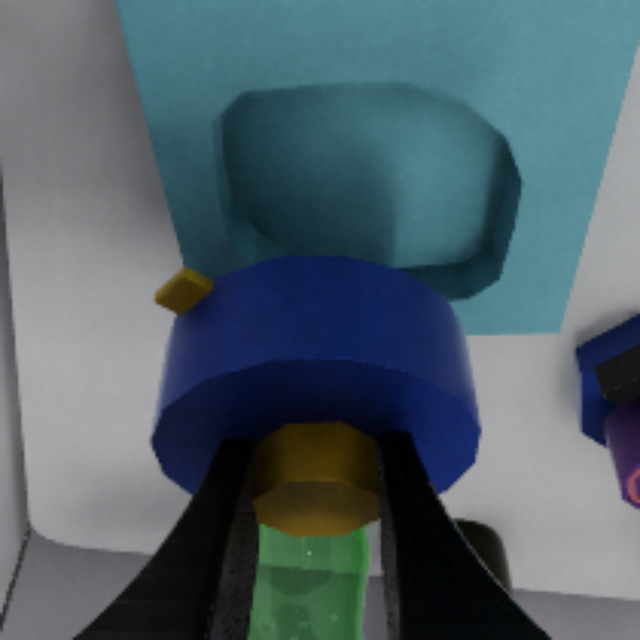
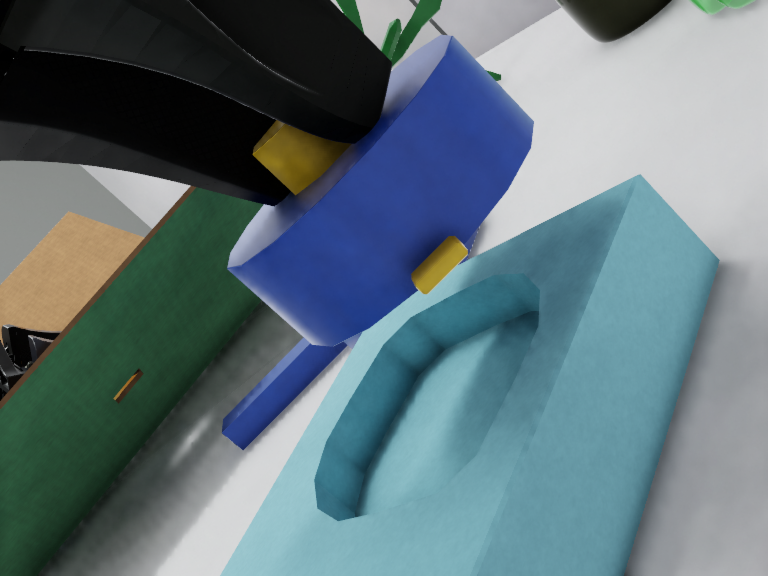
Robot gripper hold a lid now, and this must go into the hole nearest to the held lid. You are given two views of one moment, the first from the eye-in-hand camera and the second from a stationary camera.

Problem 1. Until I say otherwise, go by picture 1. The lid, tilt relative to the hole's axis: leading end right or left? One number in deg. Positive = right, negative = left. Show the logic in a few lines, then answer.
Leading end at [317, 355]
30 mm back along its center line: [317, 468]
If it were straight, that would be at [315, 467]
The difference has a component of 2.0 px right
At about 4.65 px/mm, that's 2.0 / 4.65 = 0.4 mm
Its back end leans asin(0.4 / 30) = 1° that way, so its leading end points left
Final answer: -1

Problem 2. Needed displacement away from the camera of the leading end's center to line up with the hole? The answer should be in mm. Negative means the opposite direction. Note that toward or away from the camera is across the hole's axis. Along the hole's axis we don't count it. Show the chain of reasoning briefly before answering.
Picture 1: leading end at [317, 355], hole at [370, 209]
Picture 2: leading end at [417, 229], hole at [421, 389]
Let g be the gap along the axis, d the offset away from picture 1's camera, and s the offset to the right in picture 1
s ≈ -13.0 mm
In picture 1 it looks 34.5 mm out along the axis: 0.67 g + 0.74 d + 0.04 s = 34.5
In picture 2 it looks -26.8 mm across the axis (down is positive): -0.83 d + 0.55 s = -26.8
Solving: g = 26.1 mm, d = 23.7 mm
Final answer: -23.7

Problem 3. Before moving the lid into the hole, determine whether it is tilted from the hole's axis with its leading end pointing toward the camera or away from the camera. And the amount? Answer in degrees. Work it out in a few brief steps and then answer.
Leading end at [317, 355]
30 mm back along its center line: [317, 468]
If it were straight, that would be at [315, 467]
The difference has a component of 1.1 px away from the camera
At about 2.32 px/mm, that's 1.1 / 2.32 = 0.5 mm
Its back end leans asin(0.5 / 30) = 1° that way, so its leading end points toward the camera
Final answer: Toward, 1°
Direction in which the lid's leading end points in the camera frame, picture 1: [-0.02, -0.74, 0.67]
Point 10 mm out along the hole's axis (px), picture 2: [391, 362]
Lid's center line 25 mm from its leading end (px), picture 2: [340, 154]
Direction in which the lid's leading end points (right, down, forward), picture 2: [0.71, 0.66, 0.26]
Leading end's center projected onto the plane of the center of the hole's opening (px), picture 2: [493, 303]
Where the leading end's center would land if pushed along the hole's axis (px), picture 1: [319, 275]

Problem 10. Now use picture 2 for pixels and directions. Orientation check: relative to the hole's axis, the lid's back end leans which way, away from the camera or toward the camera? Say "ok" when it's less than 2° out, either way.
ok

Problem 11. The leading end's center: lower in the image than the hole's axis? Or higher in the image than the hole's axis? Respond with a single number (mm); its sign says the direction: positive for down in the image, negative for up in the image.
-26.6

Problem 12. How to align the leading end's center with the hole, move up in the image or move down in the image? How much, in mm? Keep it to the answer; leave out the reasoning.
Down, 26.6 mm
